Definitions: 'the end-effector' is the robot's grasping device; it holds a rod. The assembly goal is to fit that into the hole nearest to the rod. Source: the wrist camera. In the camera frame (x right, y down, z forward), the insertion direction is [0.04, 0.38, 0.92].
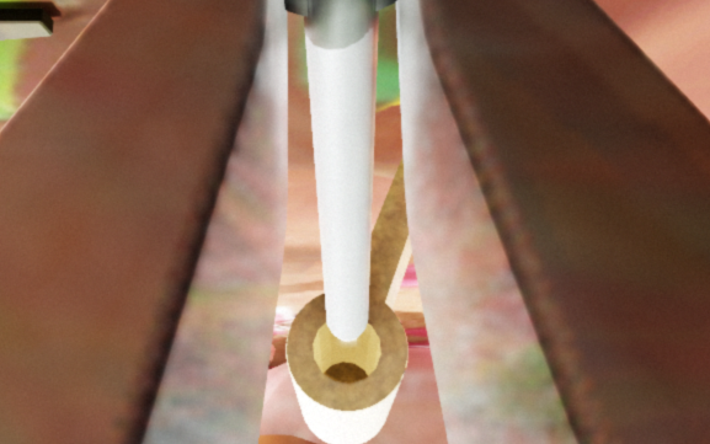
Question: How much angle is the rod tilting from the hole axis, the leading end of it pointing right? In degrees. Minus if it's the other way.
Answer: 1
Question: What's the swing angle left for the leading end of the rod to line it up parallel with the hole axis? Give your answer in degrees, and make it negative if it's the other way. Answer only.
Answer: 1
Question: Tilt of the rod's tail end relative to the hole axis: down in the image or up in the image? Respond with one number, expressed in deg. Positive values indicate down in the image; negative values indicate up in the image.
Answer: -7
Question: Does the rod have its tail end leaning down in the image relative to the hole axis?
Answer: no
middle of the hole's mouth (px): (346, 348)
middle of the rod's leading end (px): (347, 329)
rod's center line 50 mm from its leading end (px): (343, 115)
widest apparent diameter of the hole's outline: 69 px
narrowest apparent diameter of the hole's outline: 66 px
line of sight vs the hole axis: 9°
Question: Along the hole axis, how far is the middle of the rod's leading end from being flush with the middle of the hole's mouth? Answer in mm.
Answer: Hard to tell from nearly end-on: roughly 5 to 19 mm. A look from the side would settle it.
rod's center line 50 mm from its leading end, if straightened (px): (352, 196)
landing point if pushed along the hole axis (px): (346, 348)
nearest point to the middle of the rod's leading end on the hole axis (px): (347, 330)
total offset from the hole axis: 0 mm
